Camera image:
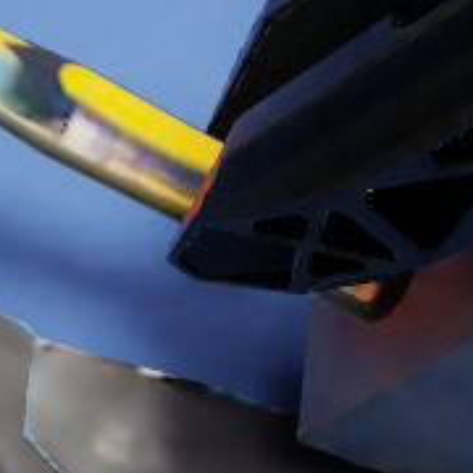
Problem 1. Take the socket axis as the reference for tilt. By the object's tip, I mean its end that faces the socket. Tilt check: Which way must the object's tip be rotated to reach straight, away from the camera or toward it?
The tip must be rotated 2° away from the camera.
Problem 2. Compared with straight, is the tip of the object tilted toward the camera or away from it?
The tip is tilted 2° toward the camera.
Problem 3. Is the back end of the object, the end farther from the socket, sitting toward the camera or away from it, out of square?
Away from it
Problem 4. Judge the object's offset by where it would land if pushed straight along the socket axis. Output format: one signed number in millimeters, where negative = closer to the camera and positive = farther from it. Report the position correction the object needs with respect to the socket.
-1.9
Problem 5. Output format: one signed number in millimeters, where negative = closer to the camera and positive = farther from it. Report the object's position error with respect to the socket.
1.9
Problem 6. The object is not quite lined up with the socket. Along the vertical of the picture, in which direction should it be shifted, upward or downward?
Upward
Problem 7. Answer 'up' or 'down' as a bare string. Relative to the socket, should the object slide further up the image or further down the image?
up
